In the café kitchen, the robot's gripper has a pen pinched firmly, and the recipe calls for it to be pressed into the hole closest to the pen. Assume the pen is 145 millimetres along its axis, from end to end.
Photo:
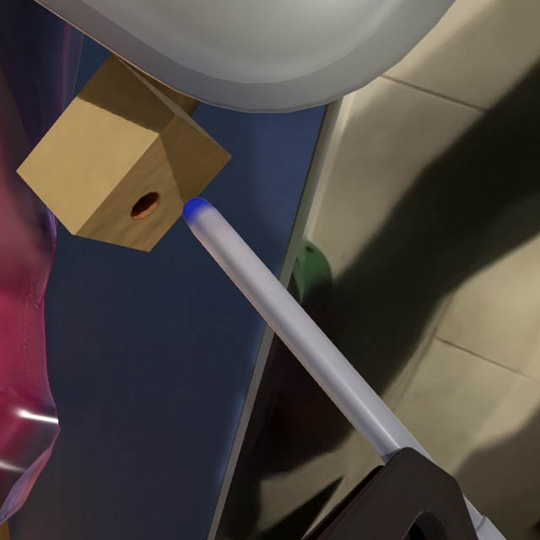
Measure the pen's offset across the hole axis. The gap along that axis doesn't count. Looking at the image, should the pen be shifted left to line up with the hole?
Yes

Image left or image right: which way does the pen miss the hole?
Image right

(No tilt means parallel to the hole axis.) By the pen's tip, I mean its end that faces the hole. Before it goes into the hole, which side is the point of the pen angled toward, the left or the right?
It's angled toward the right.

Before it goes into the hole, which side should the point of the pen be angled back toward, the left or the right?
It should be angled back toward the left.
